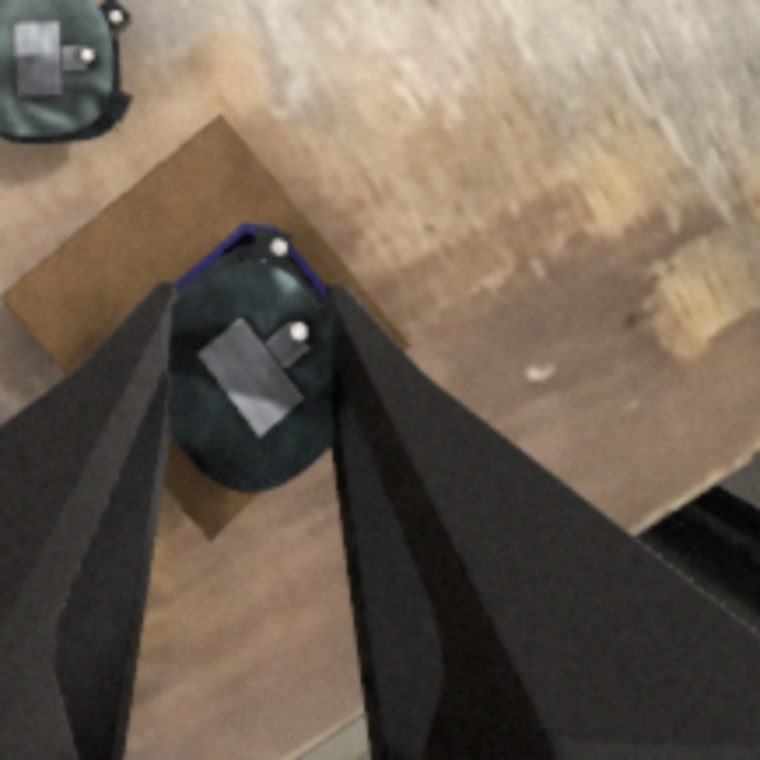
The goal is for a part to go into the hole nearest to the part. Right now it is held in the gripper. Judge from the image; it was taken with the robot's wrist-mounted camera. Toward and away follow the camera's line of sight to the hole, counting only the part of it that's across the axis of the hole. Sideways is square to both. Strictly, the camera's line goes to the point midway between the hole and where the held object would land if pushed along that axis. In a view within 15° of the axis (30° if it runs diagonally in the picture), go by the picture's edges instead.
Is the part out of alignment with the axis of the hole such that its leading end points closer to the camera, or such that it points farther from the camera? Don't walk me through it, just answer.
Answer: Farther

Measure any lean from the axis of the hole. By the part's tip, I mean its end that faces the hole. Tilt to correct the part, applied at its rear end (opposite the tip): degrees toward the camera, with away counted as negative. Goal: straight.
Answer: -10°

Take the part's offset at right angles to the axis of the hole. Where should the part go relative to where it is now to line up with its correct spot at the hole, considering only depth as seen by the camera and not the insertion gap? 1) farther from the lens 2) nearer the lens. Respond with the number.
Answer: 1

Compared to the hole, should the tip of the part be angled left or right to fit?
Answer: Left.

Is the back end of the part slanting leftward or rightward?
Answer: It slants leftward.

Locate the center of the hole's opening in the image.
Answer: (247, 339)

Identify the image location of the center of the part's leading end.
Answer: (257, 343)

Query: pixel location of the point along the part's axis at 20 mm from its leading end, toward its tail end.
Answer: (258, 367)

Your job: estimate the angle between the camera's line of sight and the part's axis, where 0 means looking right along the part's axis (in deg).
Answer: 11°

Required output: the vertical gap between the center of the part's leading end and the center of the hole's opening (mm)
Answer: 13.0 mm

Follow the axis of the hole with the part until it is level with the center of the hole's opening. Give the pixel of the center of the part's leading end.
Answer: (247, 326)
